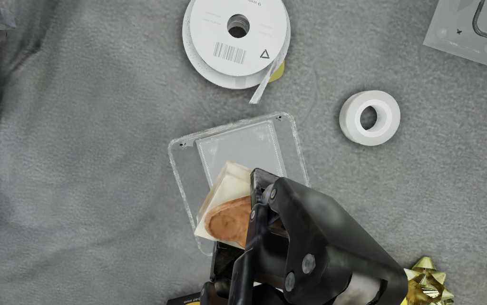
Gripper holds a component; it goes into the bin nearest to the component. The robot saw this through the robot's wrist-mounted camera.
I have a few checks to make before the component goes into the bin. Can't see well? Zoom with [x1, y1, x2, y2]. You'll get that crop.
[150, 75, 380, 305]
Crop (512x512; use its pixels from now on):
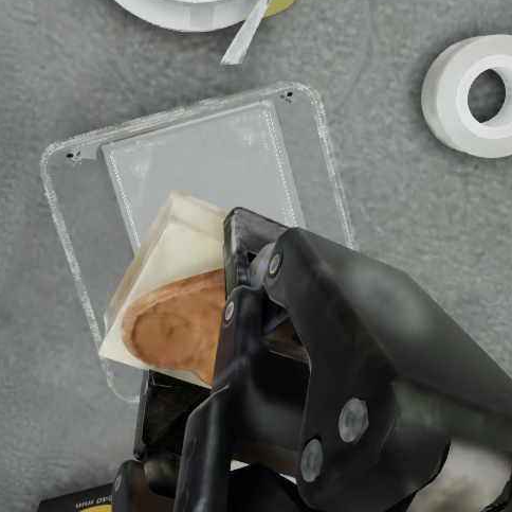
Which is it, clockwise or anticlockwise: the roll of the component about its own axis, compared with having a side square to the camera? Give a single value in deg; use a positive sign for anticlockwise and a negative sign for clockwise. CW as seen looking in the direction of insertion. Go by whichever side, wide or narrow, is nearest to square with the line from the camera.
-29
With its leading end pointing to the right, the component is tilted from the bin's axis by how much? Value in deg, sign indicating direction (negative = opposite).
0
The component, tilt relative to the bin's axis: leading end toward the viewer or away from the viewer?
toward
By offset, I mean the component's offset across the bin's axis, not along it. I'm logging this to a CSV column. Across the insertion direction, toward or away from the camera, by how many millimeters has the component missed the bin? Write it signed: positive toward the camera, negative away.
-1.1
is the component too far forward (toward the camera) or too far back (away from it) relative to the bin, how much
too far back, 1.1 mm
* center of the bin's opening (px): [210, 248]
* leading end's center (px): [212, 282]
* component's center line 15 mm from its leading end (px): [214, 315]
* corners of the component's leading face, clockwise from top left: [170, 187], [325, 248], [247, 361], [104, 313]
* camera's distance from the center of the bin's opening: 23.1 cm
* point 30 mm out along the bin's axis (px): [212, 275]
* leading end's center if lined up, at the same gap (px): [212, 278]
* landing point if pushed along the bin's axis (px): [210, 251]
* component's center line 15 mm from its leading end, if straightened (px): [213, 299]
